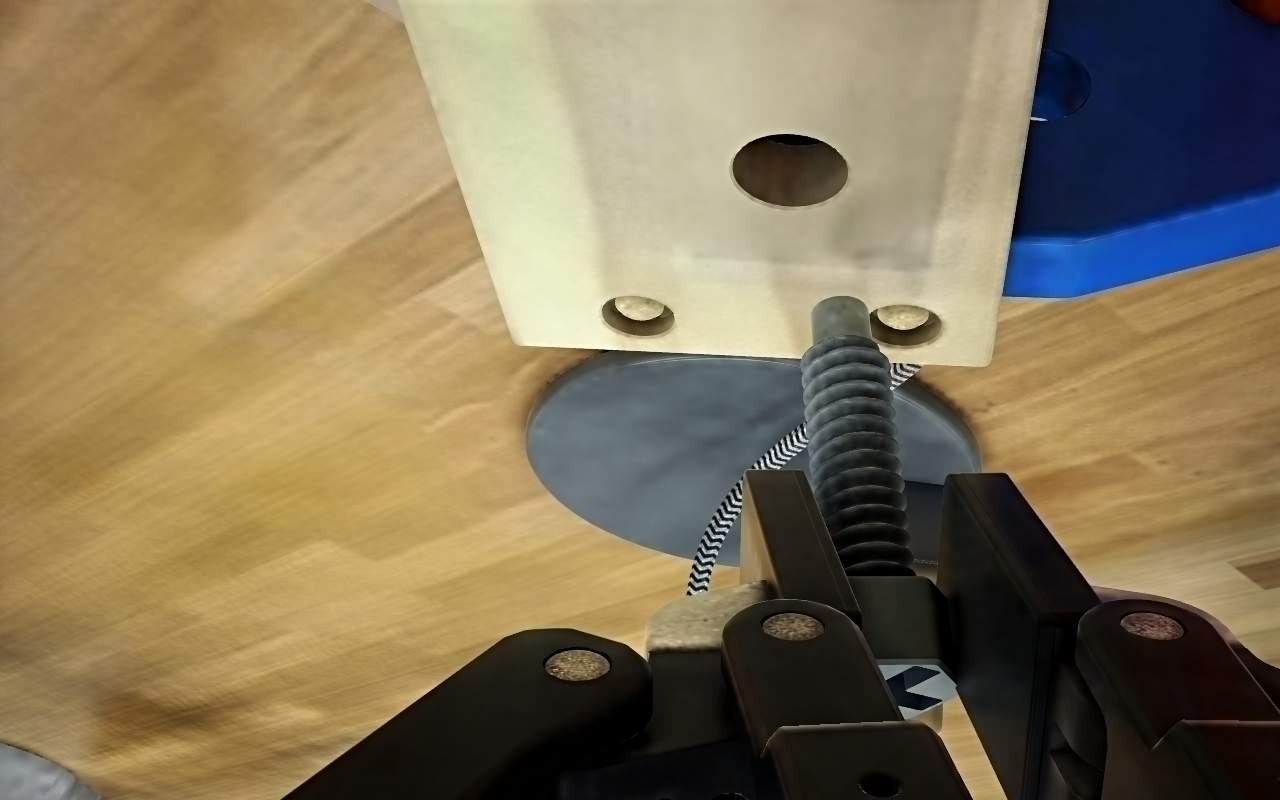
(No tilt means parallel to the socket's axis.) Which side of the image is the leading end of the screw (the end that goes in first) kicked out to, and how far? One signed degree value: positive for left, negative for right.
8.3°
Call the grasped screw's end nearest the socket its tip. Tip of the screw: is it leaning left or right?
Left.
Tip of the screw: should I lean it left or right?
Right.
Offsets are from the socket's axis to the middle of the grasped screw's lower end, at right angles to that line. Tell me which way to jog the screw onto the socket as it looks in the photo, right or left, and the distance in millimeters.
Left, 7 millimeters
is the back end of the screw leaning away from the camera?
no
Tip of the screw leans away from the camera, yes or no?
Yes
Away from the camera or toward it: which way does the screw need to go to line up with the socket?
toward
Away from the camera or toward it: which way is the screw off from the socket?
away
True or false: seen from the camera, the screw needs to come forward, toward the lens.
True
